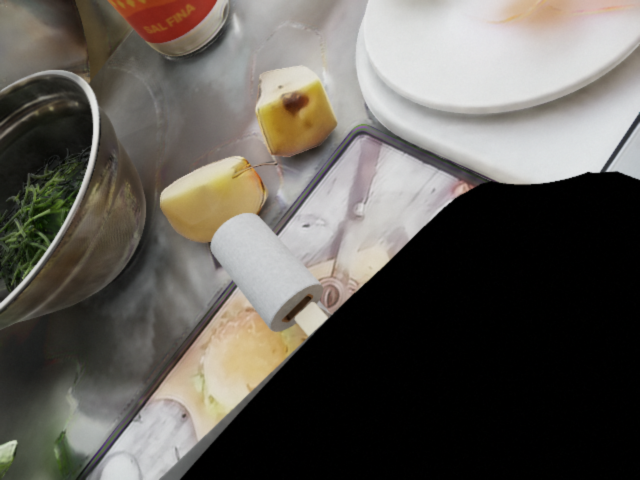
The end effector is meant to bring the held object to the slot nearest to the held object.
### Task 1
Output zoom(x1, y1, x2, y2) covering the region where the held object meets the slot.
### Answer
zoom(250, 260, 350, 360)
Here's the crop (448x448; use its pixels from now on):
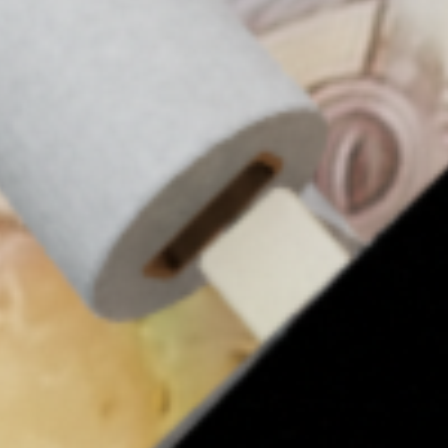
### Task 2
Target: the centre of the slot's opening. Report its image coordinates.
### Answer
(215, 217)
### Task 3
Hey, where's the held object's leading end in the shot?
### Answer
(241, 223)
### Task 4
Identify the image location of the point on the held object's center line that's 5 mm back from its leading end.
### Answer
(272, 260)
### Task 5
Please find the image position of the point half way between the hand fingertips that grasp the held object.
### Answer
(376, 396)
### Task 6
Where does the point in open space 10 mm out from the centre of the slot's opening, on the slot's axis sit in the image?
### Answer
(277, 292)
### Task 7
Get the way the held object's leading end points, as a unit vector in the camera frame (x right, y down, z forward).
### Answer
[-0.63, -0.64, 0.44]
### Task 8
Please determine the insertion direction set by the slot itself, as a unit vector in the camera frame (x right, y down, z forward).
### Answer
[-0.63, -0.63, 0.45]
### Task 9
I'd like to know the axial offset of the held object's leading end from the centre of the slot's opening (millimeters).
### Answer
2.3 mm
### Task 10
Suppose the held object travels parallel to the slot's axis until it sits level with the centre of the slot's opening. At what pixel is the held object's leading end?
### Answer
(227, 206)
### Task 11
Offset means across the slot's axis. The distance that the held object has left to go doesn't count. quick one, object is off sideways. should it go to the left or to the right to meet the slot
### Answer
to the left
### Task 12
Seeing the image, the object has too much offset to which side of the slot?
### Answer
The right
